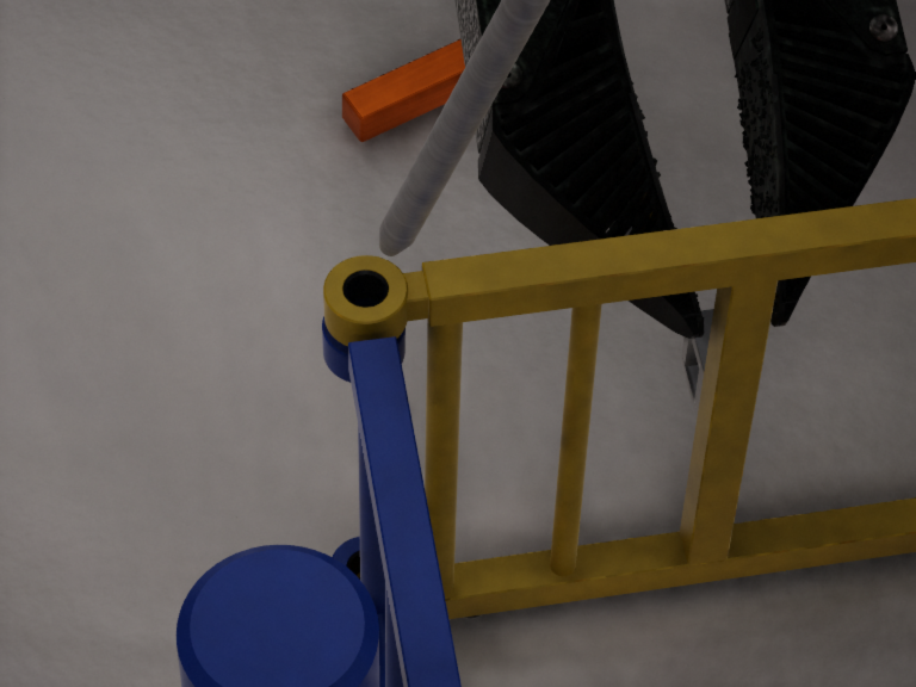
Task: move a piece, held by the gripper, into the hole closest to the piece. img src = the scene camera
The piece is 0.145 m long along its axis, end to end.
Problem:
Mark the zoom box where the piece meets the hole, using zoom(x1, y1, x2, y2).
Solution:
zoom(220, 60, 530, 370)
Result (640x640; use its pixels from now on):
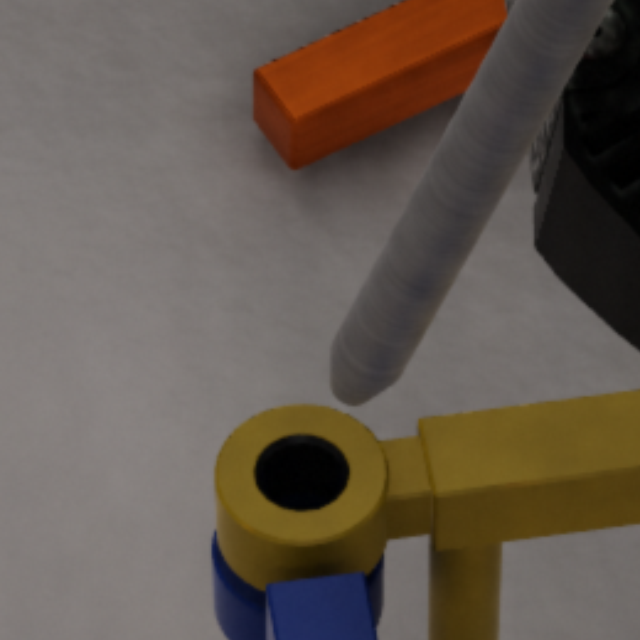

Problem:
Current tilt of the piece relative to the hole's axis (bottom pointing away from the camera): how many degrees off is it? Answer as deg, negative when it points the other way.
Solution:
7

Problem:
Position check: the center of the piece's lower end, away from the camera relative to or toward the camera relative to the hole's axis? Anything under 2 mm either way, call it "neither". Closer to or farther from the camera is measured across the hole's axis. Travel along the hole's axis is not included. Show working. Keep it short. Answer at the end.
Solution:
Bottom at (351, 386), hole at (301, 472)
Gap along the axis ≈ 13.5 mm
Pushed straight in, it lands at (351, 487)
Its miss has a component of 15.5 px toward the camera
Scale that way ≈ 10.16 px/mm
Offset = 15.5 / 10.16 = 1.5 mm
Answer: neither

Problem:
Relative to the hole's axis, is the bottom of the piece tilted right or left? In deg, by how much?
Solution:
left, 15°
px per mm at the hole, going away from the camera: 10.1
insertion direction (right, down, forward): [-0.02, 0.57, 0.82]
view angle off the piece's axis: 33°
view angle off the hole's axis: 36°
